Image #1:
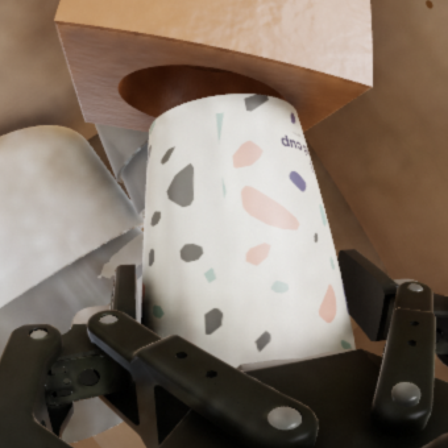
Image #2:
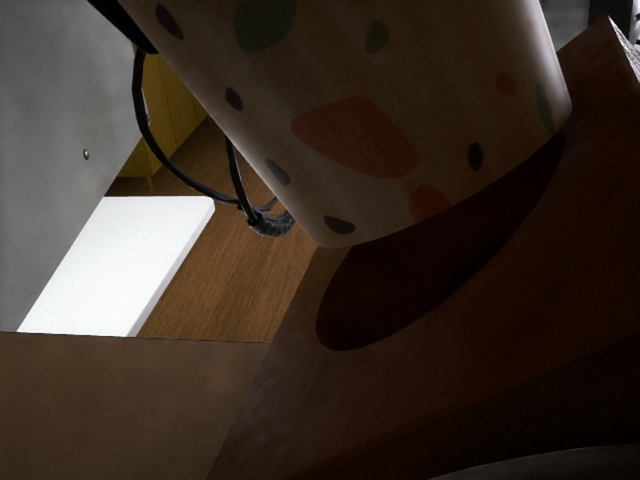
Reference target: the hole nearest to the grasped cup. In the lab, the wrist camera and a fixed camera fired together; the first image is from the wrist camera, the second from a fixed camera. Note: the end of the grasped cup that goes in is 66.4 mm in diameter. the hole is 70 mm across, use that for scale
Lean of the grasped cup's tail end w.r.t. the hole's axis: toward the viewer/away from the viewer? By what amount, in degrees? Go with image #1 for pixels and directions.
toward, 5°
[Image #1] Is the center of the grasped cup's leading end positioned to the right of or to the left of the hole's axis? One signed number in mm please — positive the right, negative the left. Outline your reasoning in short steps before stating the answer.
Leading end at [223, 126], hole at [202, 103]
Gap along the axis ≈ 8.9 mm
Pushed straight in, it lands at [226, 106]
Its miss has a component of 23.6 px to the right
Scale that way ≈ 2.46 px/mm
Offset = 23.6 / 2.46 = 9.6 mm
So: 9.6
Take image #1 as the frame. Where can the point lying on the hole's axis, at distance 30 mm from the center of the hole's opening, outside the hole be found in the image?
[192, 174]
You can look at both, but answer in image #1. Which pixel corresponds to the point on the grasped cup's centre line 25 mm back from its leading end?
[230, 186]
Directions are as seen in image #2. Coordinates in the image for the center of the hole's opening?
[426, 224]
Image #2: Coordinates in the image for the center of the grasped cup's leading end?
[433, 169]
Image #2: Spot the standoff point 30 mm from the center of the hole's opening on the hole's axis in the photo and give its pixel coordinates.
[331, 129]
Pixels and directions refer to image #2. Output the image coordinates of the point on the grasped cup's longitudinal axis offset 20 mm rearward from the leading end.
[386, 86]
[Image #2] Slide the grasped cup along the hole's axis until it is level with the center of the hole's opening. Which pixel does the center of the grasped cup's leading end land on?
[460, 197]
